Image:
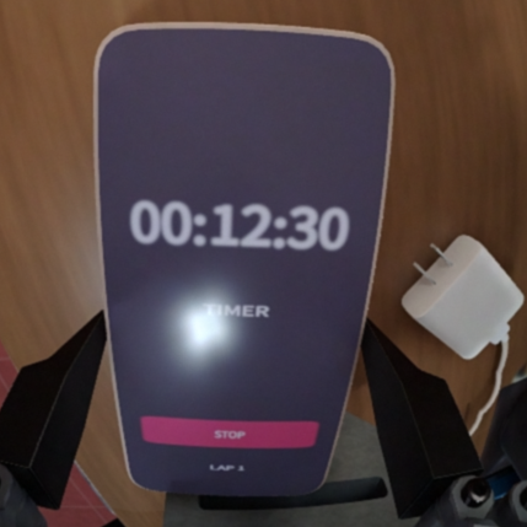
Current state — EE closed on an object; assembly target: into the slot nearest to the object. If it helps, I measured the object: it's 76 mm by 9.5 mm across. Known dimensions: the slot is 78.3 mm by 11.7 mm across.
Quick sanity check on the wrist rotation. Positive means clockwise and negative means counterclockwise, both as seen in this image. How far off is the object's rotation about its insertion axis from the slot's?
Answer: 3°
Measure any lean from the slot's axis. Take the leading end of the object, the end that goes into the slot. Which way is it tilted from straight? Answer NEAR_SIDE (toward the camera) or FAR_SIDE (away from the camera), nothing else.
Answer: NEAR_SIDE
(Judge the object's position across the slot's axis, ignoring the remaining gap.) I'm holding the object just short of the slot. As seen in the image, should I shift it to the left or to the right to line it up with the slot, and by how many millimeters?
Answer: To the right, 28 mm
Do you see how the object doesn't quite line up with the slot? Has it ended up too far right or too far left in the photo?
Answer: It's ended up too far left.
